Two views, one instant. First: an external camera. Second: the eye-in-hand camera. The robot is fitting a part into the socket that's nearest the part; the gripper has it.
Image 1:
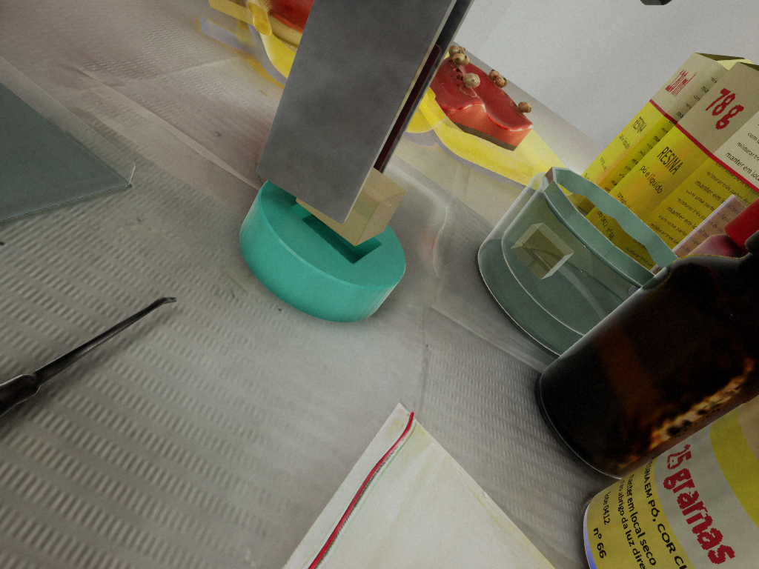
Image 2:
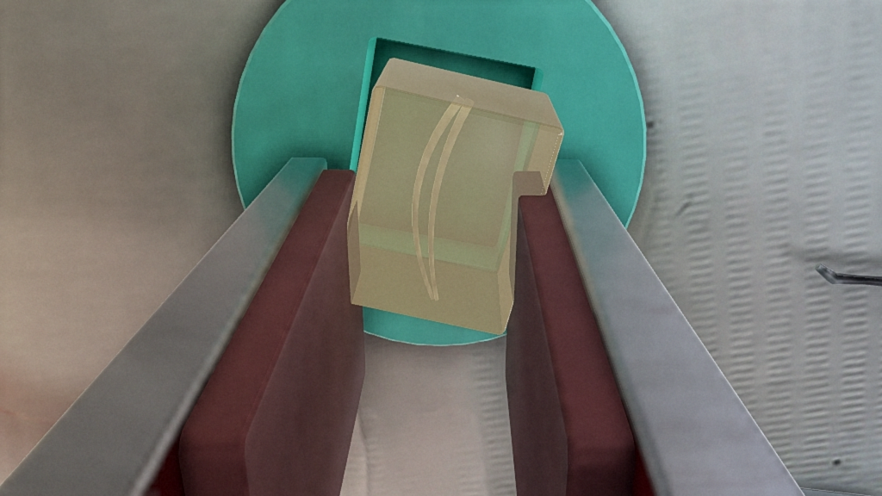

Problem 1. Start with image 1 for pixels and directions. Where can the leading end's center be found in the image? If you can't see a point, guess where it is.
[340, 217]
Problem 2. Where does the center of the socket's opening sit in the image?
[337, 226]
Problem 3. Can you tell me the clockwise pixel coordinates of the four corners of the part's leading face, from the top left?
[294, 201], [328, 190], [383, 232], [354, 247]
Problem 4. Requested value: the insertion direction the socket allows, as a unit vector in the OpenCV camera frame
[-0.52, 0.67, 0.53]
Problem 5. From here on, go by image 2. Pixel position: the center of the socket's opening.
[437, 158]
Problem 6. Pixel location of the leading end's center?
[446, 171]
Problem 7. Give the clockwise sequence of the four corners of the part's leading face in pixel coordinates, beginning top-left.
[389, 55], [549, 93], [498, 273], [353, 242]
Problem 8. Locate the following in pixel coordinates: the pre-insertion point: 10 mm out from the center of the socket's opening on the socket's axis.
[435, 179]
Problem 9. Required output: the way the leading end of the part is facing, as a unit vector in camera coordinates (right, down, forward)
[0.03, -0.40, 0.91]
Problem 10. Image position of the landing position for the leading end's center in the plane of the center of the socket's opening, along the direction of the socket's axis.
[447, 164]
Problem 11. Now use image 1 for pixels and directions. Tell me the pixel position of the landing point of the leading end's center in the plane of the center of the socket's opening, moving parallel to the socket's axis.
[334, 226]
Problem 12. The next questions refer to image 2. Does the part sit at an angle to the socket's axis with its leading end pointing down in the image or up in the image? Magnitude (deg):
Up, 6 degrees
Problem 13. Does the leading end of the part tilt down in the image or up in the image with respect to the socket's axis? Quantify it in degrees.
Up, 6 degrees
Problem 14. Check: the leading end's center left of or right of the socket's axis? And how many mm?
Right, 1.0 mm
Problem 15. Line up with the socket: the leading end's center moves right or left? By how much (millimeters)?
Left, 1.0 mm
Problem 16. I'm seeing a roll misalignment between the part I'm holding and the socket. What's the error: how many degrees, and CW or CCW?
2° CW
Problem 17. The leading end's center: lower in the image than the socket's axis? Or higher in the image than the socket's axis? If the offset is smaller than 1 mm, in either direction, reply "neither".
neither
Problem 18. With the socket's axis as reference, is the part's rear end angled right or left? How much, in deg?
Left, 1 degree
